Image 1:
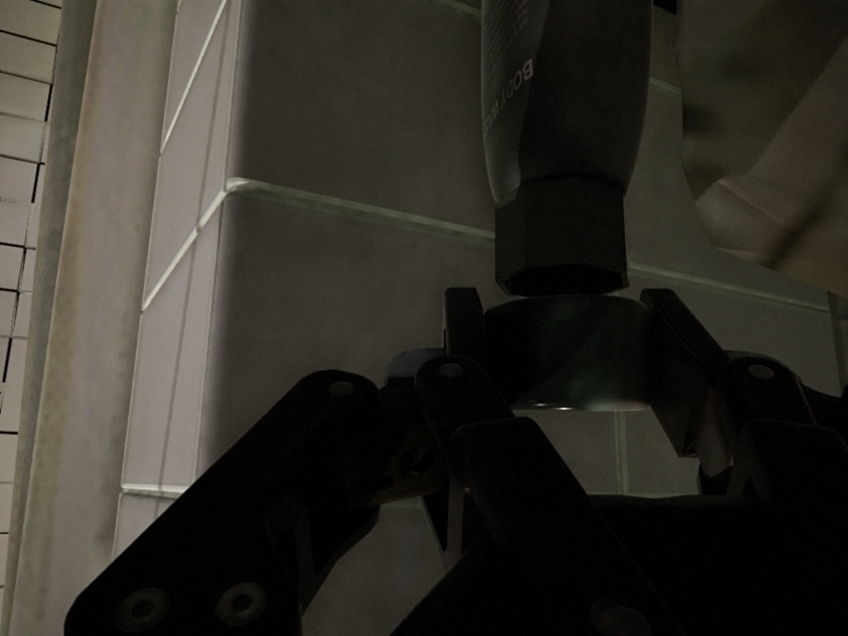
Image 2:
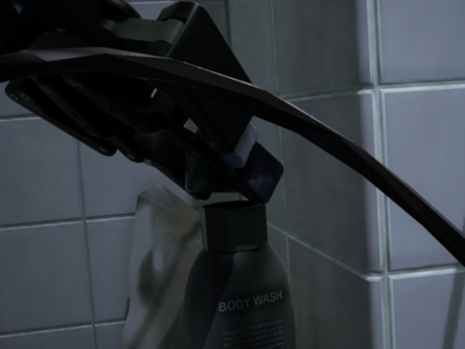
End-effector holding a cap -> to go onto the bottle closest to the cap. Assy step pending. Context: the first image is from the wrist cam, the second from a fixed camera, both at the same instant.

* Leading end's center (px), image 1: (564, 305)
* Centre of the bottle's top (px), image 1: (563, 284)
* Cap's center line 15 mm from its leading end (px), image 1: (566, 373)
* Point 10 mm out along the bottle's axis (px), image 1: (565, 326)
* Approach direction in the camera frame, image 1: [0.02, -0.97, 0.24]
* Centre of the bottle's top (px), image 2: (232, 204)
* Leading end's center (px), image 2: (223, 192)
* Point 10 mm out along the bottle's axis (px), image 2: (230, 183)
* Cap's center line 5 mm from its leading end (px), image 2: (223, 181)
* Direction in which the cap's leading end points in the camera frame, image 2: [-0.02, 1.00, -0.01]
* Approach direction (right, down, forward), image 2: [0.07, 0.99, 0.08]
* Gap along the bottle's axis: 6 mm
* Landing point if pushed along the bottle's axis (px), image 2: (224, 206)
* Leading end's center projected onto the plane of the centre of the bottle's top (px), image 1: (563, 277)

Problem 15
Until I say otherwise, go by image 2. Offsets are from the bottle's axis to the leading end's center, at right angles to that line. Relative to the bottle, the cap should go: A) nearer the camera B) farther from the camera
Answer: B

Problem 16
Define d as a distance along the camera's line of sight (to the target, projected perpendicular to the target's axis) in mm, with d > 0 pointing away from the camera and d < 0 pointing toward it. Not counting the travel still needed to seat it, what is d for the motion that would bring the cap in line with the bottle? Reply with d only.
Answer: 4

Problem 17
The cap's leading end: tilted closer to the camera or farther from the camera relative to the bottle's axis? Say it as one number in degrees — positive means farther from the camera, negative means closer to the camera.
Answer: -5

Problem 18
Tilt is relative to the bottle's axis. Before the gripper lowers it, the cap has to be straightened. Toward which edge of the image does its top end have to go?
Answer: Left

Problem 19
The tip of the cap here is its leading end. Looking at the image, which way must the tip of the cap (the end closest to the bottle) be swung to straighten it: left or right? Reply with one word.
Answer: right

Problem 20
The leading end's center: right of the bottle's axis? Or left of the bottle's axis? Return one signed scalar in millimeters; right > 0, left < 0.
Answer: -3

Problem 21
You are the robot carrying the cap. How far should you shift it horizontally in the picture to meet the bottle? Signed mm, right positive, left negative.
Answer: +3 mm

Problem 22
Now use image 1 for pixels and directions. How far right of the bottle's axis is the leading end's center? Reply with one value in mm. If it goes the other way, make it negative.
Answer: 0

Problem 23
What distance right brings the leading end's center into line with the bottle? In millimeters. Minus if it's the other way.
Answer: 0
